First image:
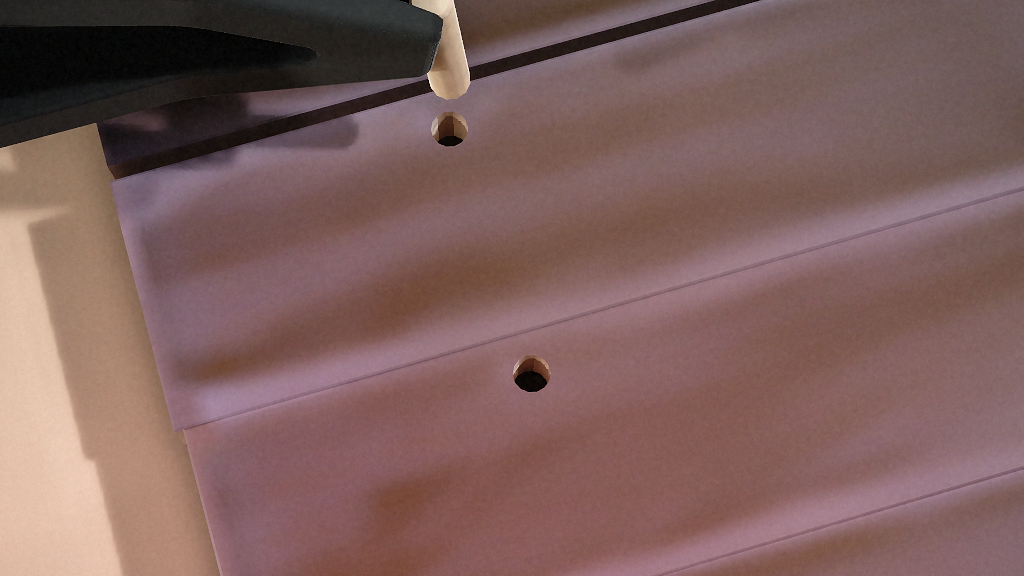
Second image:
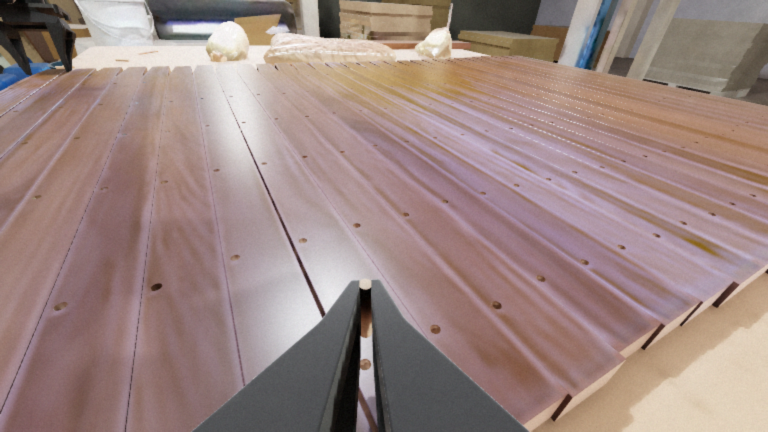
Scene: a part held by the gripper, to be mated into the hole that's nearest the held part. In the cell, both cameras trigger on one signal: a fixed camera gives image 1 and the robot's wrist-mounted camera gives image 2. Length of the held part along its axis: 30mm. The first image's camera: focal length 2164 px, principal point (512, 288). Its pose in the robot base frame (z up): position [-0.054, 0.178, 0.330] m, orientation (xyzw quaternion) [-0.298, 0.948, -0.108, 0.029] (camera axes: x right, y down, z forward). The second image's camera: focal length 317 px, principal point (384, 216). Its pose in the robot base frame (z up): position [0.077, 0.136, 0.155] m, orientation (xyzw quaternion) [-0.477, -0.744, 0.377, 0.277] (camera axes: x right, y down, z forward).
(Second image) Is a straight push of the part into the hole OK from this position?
Not yet. Swing the part's back end 4.1° away from the viewer, pivoting on its bottom. Shift the part 1 mm toward the viewer. Then push it straight in.
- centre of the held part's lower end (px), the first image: (450, 82)
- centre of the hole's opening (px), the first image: (449, 129)
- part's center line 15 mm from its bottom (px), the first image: (441, 43)
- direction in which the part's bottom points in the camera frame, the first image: [0.06, 0.25, 0.97]
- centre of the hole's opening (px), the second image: (364, 364)
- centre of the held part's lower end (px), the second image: (365, 332)
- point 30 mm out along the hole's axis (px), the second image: (366, 320)
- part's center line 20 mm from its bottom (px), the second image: (365, 301)
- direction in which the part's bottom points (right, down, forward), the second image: [-0.04, 0.78, 0.62]
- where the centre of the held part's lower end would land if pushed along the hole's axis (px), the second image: (364, 363)
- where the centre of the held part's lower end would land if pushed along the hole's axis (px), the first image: (453, 128)
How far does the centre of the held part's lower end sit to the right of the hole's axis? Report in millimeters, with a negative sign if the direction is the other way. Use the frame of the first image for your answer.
1
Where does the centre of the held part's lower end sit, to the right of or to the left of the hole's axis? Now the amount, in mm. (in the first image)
right, 1 mm
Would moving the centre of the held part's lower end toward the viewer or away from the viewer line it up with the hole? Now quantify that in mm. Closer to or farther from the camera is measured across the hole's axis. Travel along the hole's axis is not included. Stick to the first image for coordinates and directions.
0 mm
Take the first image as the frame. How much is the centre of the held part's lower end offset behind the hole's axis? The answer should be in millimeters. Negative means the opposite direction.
0
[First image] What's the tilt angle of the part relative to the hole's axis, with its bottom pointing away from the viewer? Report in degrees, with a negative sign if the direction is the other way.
-2.0
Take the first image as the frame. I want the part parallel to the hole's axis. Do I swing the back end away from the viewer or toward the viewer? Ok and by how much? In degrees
toward, 2.0°
